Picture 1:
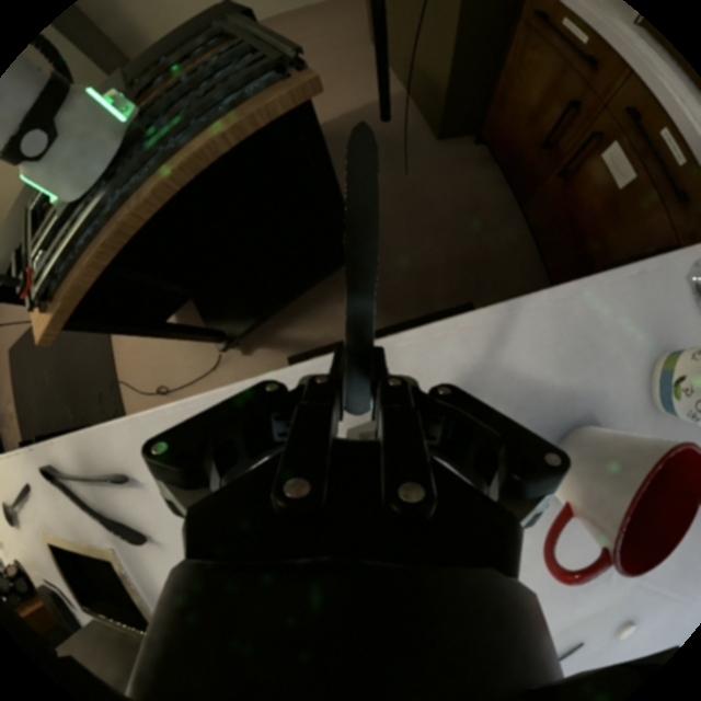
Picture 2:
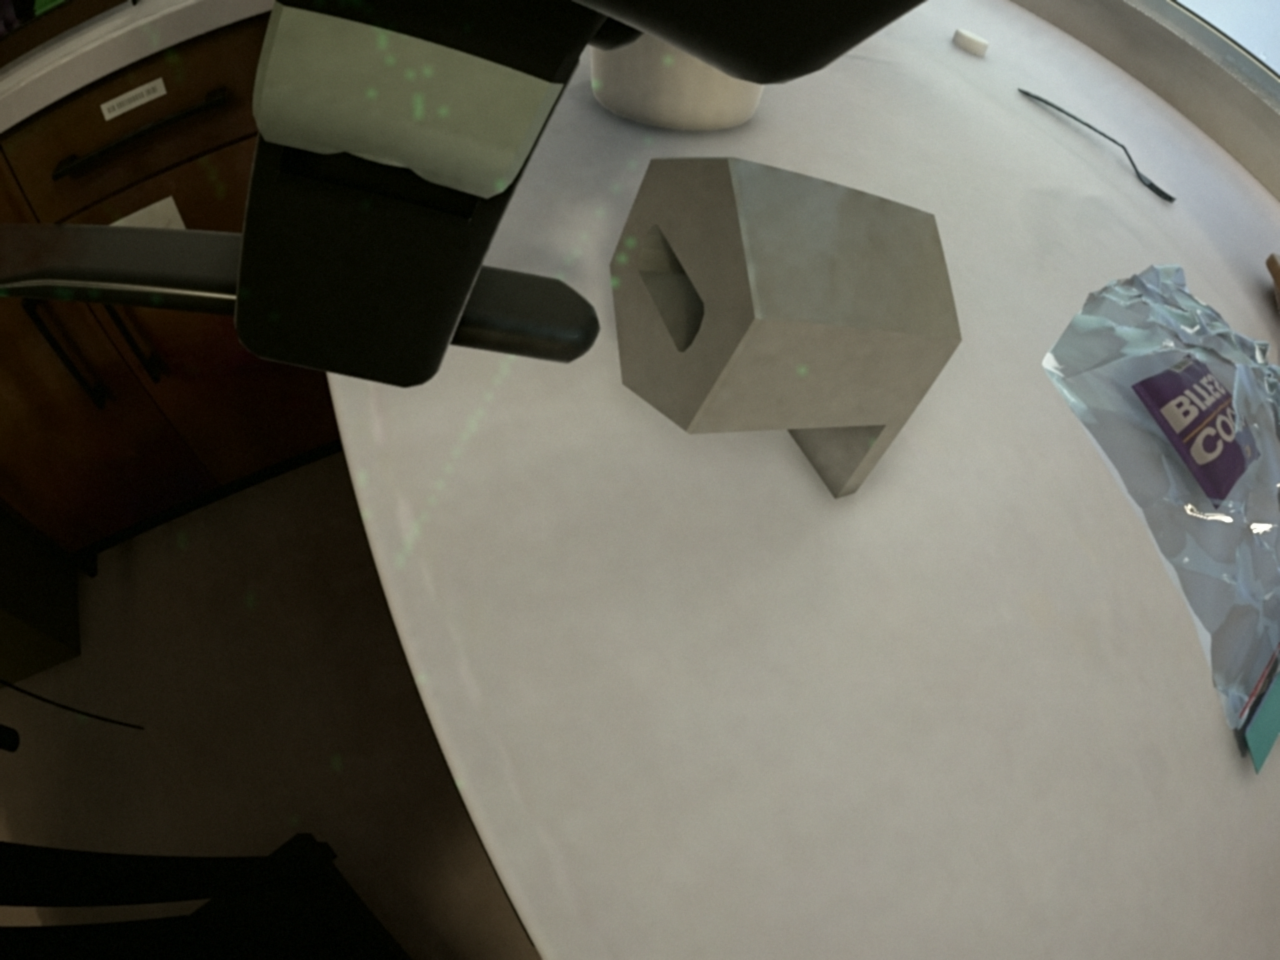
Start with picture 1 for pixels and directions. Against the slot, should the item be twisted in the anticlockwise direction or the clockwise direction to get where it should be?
clockwise
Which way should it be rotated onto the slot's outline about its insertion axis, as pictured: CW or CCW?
CW
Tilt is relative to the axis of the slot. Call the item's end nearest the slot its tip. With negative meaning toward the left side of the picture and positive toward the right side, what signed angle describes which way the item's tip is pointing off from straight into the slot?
-10°
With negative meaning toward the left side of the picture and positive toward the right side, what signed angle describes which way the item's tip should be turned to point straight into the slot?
+10°
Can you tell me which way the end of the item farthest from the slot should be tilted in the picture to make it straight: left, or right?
Left
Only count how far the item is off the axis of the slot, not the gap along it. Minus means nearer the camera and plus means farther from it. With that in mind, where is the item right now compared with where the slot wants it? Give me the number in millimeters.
+0.7 mm
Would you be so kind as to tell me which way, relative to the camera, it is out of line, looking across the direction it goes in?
Away from the camera
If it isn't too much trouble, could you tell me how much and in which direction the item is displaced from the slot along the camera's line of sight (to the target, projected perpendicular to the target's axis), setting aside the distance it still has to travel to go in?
0.7 mm away from the camera
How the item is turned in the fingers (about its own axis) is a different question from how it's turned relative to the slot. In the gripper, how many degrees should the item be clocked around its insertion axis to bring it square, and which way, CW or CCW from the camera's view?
9° CW
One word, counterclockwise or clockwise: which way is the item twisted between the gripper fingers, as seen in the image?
counterclockwise
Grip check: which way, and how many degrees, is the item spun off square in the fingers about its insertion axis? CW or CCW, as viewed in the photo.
CCW 9°
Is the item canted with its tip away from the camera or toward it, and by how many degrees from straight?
Tip away from the camera, 5°
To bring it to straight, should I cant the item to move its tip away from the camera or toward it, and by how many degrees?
Tip toward the camera, 5°
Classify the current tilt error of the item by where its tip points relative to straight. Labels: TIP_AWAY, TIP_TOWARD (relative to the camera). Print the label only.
TIP_AWAY
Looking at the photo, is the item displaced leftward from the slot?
Yes
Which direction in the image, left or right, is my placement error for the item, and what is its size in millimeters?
Left, 9.0 mm
